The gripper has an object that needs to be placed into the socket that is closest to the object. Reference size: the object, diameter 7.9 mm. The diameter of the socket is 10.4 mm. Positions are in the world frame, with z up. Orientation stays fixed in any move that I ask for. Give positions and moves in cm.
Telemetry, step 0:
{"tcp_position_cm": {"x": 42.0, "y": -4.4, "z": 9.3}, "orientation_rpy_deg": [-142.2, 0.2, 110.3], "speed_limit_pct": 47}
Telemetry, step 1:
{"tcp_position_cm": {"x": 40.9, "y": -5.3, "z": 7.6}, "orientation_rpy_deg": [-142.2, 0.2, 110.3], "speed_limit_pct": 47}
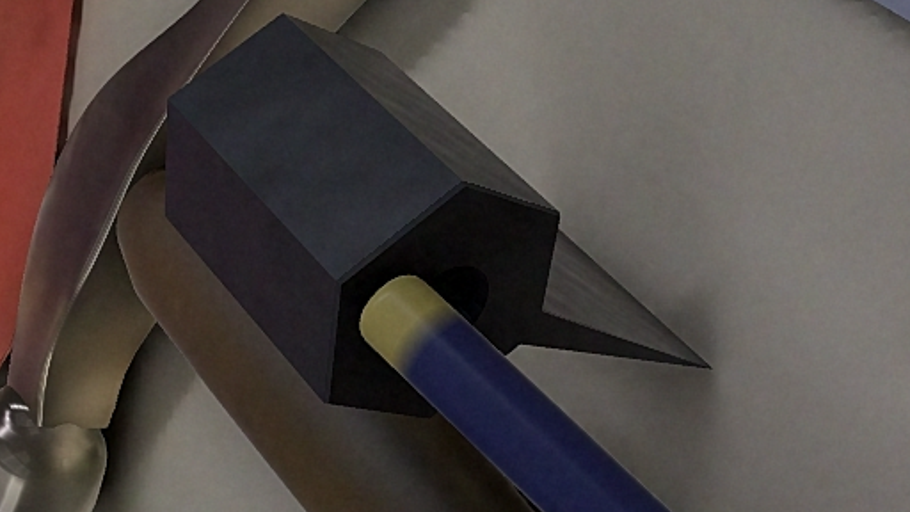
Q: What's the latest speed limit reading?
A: 47%
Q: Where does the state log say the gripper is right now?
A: {"x": 40.9, "y": -5.3, "z": 7.6}
